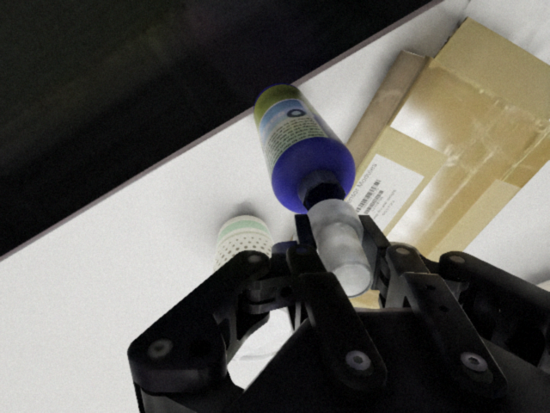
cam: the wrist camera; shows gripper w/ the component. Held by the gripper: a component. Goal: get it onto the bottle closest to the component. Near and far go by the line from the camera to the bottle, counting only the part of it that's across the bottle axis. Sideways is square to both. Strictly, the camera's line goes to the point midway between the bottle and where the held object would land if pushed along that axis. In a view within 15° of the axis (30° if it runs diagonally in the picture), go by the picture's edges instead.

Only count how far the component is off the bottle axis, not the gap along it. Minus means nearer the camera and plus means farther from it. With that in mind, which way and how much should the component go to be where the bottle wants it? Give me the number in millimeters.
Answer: -9.5 mm

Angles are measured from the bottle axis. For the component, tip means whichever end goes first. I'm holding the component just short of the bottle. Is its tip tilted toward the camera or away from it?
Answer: Away from the camera.

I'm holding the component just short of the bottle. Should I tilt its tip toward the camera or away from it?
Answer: Toward the camera.

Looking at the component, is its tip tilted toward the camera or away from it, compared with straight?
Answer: away

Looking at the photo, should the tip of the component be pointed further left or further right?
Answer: It should be pointed further left.

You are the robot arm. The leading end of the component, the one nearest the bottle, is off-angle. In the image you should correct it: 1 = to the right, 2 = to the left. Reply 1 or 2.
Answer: 2

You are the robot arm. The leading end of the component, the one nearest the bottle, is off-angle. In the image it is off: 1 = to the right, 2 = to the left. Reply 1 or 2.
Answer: 1
